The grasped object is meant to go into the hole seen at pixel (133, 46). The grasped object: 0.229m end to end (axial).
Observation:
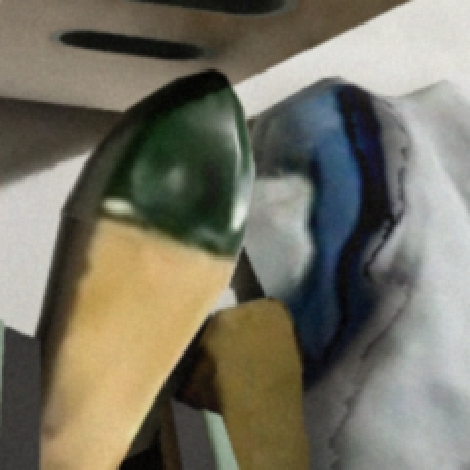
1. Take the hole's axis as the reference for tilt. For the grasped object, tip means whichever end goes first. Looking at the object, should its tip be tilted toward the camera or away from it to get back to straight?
toward
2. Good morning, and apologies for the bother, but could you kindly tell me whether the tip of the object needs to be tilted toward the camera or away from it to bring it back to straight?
Toward
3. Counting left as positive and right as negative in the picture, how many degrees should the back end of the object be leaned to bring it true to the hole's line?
-19°
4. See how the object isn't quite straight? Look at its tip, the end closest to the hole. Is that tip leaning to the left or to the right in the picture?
Right
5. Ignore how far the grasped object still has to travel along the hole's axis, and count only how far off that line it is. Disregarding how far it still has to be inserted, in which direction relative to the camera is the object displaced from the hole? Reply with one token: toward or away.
away
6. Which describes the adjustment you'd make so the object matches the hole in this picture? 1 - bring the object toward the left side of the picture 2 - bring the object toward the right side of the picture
1
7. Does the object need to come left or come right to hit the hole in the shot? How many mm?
Left, 18 mm
